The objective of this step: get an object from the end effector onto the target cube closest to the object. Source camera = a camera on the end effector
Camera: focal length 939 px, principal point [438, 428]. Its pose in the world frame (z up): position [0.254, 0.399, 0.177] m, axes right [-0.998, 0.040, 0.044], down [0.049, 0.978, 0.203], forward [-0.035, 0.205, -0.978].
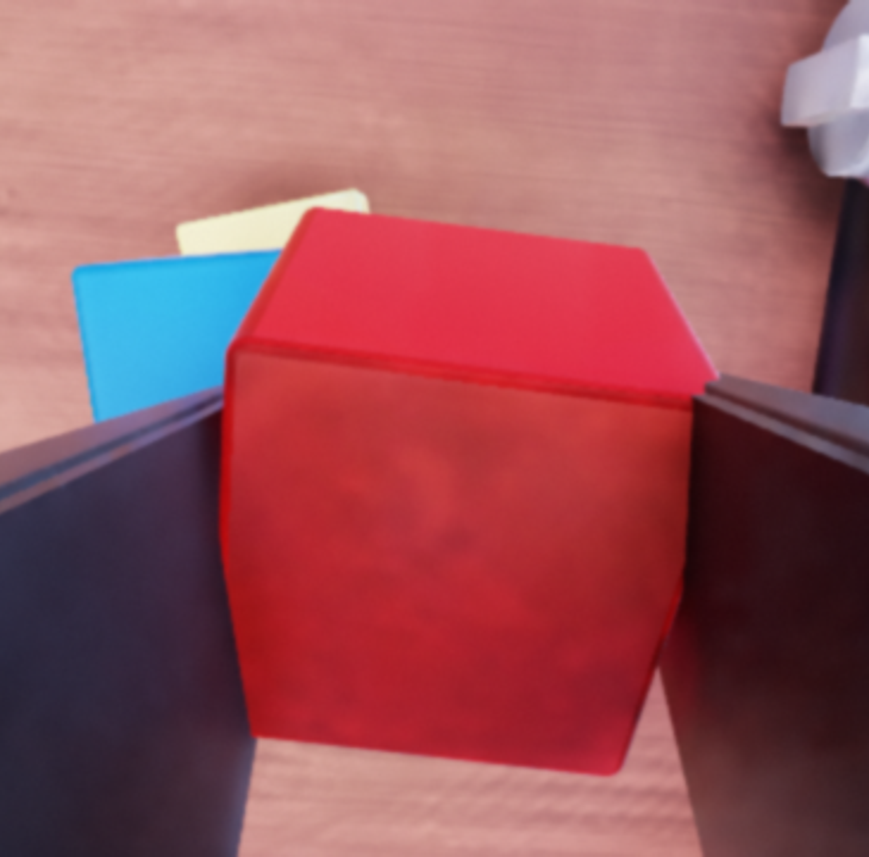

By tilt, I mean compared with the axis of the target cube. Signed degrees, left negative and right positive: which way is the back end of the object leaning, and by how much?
-3°
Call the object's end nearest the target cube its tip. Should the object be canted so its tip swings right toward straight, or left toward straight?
Left
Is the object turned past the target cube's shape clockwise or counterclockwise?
clockwise
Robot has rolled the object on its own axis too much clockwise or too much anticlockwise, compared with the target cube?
clockwise
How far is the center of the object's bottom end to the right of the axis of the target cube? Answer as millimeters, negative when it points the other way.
19.8
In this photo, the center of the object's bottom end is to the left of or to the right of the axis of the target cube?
right
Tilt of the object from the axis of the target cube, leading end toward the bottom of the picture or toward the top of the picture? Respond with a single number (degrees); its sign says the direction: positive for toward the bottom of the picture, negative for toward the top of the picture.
-16
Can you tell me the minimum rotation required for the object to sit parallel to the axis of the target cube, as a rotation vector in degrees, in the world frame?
[16, -4, 0]
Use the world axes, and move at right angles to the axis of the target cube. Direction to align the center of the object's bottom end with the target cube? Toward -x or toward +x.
+x
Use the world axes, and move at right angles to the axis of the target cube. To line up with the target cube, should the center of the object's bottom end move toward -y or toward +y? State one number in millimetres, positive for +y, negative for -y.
1.7
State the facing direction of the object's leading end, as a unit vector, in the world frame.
[-0.06, -0.27, -0.96]
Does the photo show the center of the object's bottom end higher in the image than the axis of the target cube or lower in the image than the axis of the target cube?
higher
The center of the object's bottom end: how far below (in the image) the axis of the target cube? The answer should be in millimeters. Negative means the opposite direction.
-2.5
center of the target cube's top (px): [243, 407]
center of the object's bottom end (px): [455, 387]
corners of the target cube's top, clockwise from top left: [64, 264], [384, 240], [410, 538], [110, 564]
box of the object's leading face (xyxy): [281, 200, 653, 542]
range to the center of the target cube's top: 9.1 cm
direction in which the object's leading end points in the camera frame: [0.01, -0.46, 0.89]
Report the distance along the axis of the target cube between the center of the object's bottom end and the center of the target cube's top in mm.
Hard to tell when looking along the axis: about 0 to 10 mm. A look from the side would help.
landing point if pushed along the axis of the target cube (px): [451, 379]
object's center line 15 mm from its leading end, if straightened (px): [467, 420]
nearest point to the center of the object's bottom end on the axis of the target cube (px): [234, 417]
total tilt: 16°
